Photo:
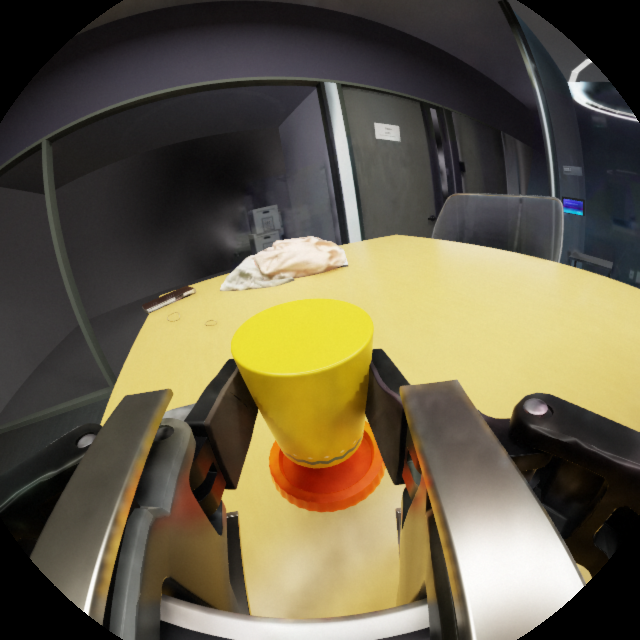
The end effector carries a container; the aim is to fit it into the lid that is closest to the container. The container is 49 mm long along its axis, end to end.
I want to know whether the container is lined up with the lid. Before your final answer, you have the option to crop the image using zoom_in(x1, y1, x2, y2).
zoom_in(170, 270, 450, 550)
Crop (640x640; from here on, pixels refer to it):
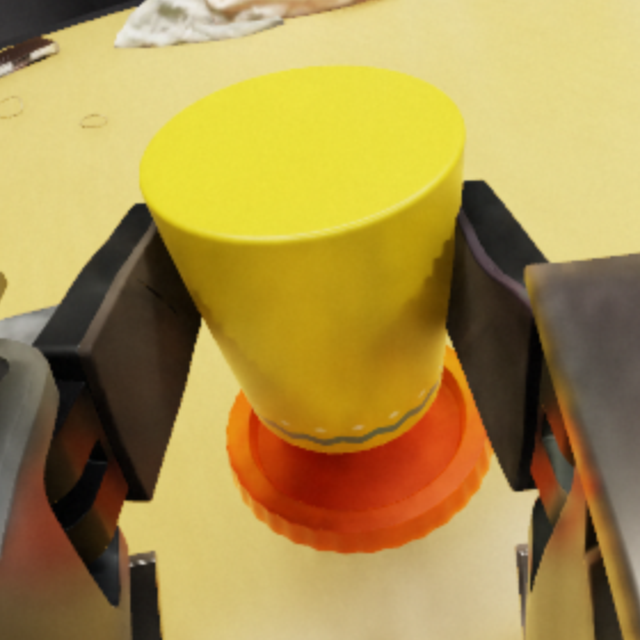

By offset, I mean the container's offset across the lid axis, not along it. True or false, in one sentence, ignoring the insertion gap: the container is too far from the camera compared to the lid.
True, it is too far from the camera.

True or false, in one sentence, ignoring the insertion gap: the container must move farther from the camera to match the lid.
False, it must not move farther from the camera.

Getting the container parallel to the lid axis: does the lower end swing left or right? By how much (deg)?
1 degree right

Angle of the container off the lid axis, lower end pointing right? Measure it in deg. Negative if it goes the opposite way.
-1

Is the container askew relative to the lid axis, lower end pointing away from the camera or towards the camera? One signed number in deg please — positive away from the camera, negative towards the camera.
4

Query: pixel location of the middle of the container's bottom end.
[343, 370]

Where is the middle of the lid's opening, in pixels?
[354, 415]

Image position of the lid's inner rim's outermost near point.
[377, 506]

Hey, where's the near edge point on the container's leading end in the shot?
[363, 452]

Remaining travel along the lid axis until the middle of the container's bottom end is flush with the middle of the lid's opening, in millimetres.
7.8 mm

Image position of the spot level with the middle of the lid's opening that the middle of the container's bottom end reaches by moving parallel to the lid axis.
[349, 397]

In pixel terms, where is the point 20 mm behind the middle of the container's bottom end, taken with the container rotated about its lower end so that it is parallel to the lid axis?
[324, 289]
